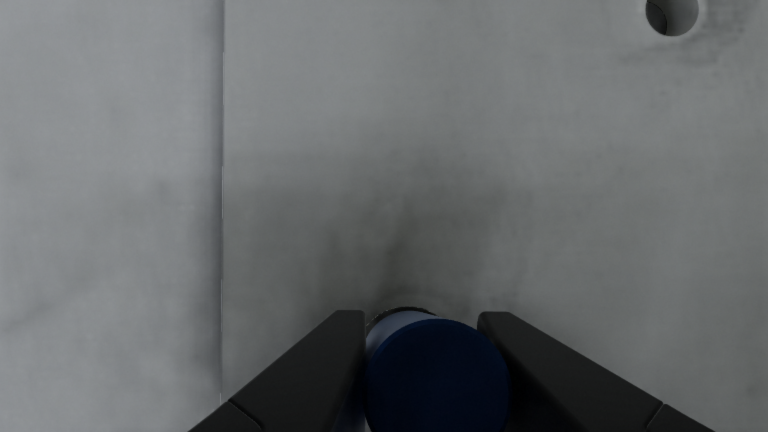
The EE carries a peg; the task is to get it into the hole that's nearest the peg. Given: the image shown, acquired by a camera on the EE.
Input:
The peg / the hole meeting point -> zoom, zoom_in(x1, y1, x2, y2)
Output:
zoom_in(270, 212, 490, 432)
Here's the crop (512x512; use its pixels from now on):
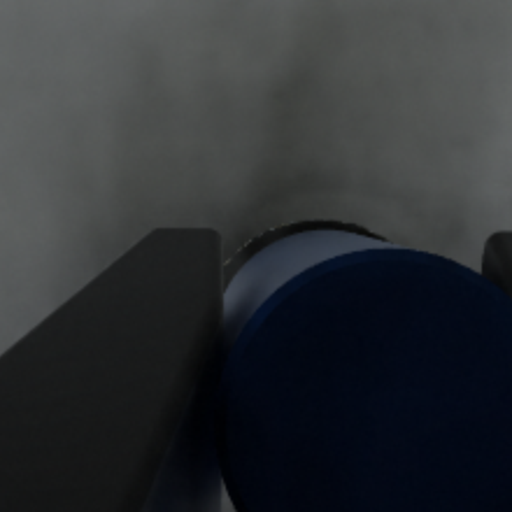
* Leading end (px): (325, 342)
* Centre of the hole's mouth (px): (319, 340)
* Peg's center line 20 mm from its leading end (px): (345, 368)
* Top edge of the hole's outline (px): (319, 219)
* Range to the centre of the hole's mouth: 13.9 cm
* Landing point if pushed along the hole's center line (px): (323, 337)
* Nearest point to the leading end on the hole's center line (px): (321, 345)
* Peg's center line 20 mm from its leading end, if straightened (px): (350, 410)
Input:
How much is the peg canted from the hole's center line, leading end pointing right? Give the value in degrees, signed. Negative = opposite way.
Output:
0.9
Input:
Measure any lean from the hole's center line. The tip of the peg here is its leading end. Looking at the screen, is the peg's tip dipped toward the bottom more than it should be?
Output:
Yes
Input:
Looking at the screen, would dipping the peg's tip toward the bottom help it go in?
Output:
No
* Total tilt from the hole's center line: 7.3°
